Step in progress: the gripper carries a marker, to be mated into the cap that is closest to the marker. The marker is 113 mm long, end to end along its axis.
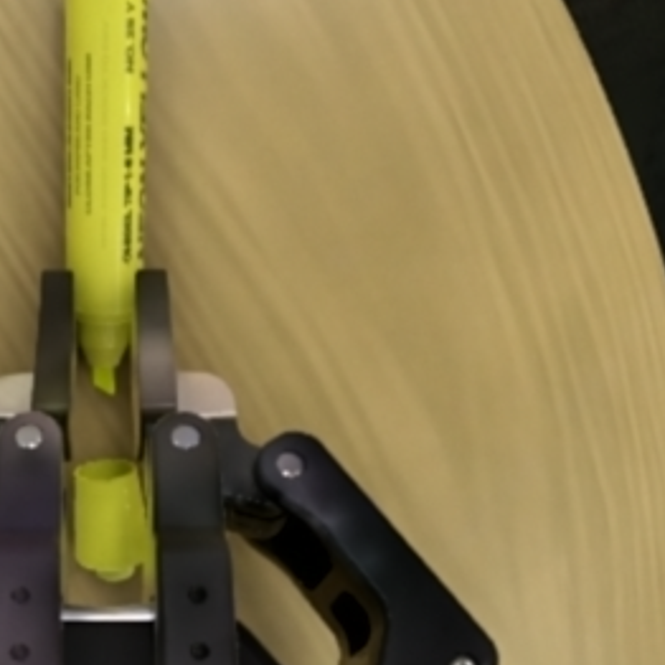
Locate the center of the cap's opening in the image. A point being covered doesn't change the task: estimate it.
(105, 469)

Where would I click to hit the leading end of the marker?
(107, 392)

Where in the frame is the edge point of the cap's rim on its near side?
(106, 479)

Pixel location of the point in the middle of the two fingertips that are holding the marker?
(103, 300)

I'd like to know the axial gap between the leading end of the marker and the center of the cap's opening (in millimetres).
17.6 mm

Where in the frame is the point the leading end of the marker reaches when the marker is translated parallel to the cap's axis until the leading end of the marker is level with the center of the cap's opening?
(113, 461)

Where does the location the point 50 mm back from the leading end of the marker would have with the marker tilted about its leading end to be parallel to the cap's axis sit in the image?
(87, 180)

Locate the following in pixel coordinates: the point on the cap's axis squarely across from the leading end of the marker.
(98, 398)

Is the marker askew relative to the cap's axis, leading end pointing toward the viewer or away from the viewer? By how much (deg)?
Away, 12 degrees

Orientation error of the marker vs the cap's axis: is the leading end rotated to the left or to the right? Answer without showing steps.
Left

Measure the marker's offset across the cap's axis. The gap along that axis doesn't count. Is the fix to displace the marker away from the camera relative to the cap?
No
